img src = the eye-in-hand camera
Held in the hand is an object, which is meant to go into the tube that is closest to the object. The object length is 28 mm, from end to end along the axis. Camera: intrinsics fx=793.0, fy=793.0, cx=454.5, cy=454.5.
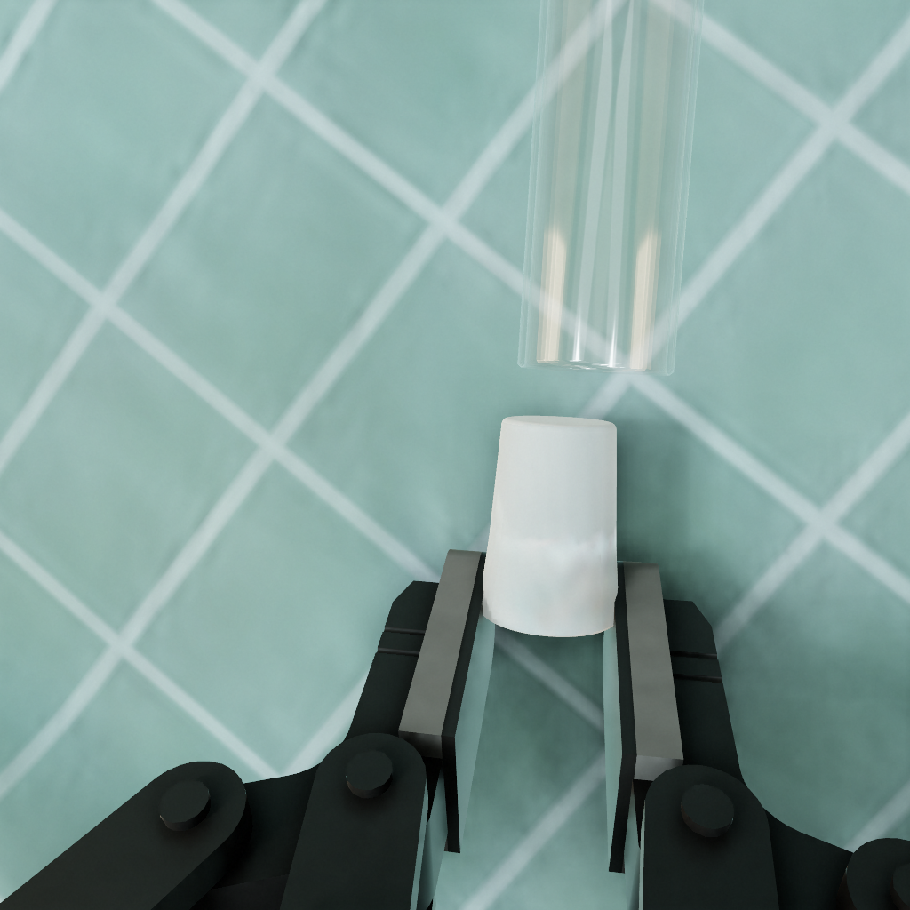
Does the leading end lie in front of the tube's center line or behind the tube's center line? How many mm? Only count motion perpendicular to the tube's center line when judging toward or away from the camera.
Can't tell exactly from this view: probably between 4 mm behind and 21 mm behind. A closer look or another angle would help.
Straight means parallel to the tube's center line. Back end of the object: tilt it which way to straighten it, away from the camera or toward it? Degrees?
Toward the camera, 2°
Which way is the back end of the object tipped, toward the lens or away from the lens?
Away from the lens
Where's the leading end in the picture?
(558, 420)
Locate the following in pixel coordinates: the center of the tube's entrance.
(594, 370)
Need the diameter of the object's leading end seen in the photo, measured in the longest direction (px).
116
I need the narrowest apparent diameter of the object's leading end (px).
9
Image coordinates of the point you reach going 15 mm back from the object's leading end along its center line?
(552, 525)
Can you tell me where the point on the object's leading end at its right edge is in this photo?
(617, 423)
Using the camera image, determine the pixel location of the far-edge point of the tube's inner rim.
(592, 371)
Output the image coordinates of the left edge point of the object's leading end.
(501, 417)
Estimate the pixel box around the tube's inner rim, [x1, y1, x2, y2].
[524, 365, 666, 374]
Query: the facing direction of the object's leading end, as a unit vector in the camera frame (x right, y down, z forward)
[0.04, -0.99, -0.13]
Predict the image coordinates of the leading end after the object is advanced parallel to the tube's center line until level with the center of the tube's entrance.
(562, 369)
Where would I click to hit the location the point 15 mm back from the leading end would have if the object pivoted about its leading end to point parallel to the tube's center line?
(551, 526)
